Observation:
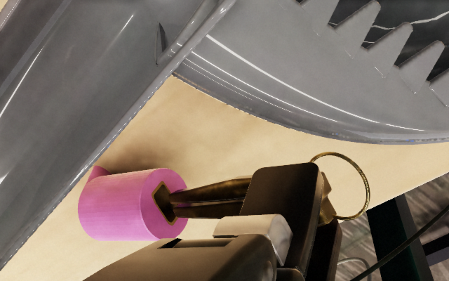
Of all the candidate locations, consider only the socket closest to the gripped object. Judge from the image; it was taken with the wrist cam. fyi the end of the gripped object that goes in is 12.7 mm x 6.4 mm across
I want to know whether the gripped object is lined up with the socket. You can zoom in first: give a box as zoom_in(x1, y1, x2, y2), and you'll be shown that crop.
zoom_in(140, 140, 280, 280)
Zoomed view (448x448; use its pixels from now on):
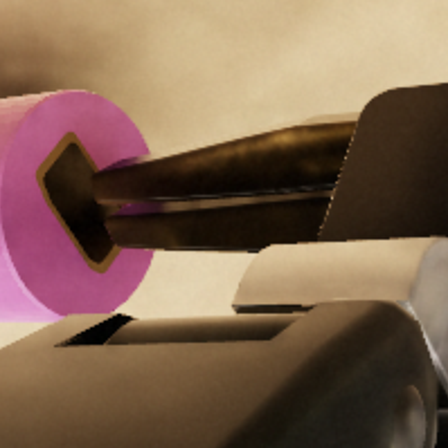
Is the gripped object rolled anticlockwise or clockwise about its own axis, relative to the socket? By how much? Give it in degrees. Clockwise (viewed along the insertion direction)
22° clockwise
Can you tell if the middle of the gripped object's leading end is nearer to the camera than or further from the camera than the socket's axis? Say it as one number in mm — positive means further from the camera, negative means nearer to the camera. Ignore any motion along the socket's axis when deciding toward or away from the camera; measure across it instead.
+2.3
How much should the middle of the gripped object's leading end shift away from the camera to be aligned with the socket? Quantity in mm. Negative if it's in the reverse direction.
-2.3
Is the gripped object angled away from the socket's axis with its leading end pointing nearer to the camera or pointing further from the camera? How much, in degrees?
0°
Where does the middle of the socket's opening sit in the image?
[85, 204]
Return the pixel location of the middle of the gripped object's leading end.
[110, 201]
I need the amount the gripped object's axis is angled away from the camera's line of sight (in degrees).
46
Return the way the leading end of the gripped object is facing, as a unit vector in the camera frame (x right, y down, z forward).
[-0.79, 0.12, 0.60]
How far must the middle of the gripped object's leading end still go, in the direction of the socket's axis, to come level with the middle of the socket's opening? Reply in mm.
2.1 mm
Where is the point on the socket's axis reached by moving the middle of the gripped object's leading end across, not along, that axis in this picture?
[97, 203]
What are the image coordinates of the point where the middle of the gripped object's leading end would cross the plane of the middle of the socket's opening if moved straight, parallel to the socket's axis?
[98, 202]
